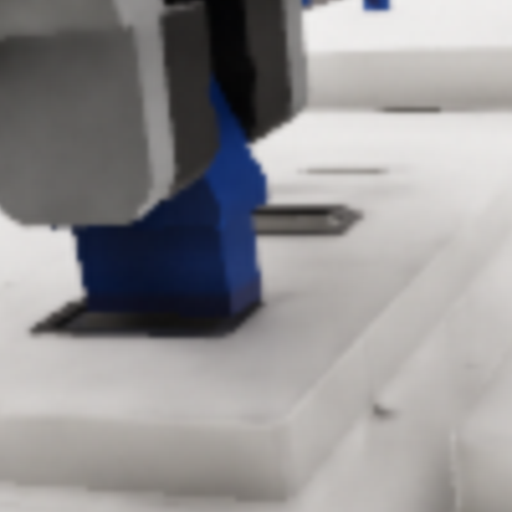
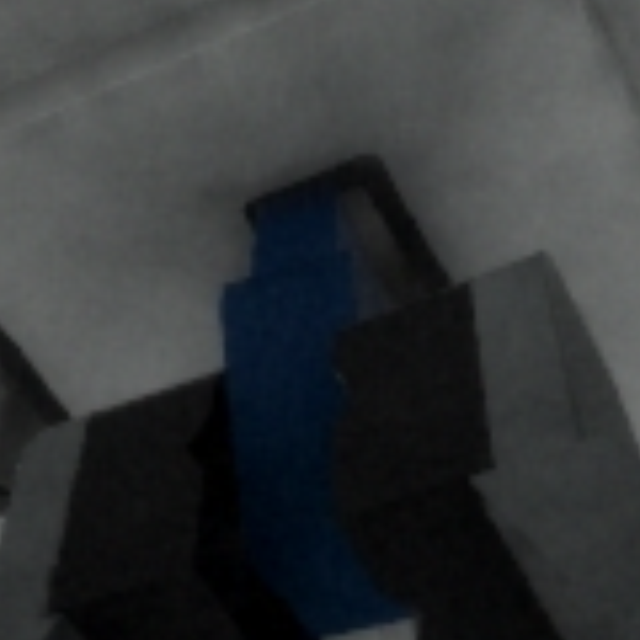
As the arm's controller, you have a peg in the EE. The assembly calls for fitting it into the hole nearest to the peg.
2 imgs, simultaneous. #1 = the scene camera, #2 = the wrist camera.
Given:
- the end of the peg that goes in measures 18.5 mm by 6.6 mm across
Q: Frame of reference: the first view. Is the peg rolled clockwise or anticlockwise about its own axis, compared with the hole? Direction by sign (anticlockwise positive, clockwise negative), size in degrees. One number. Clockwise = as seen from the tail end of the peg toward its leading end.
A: -6
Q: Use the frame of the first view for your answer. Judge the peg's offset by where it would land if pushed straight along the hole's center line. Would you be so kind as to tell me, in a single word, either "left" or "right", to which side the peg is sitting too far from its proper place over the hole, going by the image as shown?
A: right
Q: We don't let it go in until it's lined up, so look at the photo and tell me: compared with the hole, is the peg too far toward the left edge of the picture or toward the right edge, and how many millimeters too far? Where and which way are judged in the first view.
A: Toward the right edge, 3 mm
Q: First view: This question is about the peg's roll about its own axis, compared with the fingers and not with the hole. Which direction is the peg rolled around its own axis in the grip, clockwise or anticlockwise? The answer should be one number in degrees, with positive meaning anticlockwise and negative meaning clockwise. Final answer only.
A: -5
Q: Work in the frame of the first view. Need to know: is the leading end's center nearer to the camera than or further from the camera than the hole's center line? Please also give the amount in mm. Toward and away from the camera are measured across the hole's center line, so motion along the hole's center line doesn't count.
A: 0 mm
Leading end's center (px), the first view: (173, 303)
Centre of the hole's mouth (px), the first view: (144, 316)
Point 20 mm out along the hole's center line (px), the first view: (118, 130)
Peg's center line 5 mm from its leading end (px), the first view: (166, 258)
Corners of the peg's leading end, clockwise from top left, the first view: (86, 312), (120, 292), (264, 294), (232, 316)
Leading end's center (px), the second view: (336, 279)
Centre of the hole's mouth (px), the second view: (372, 289)
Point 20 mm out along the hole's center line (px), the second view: (375, 497)
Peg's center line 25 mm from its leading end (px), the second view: (339, 561)
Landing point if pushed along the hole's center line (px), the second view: (337, 272)
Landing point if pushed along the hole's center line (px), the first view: (174, 311)
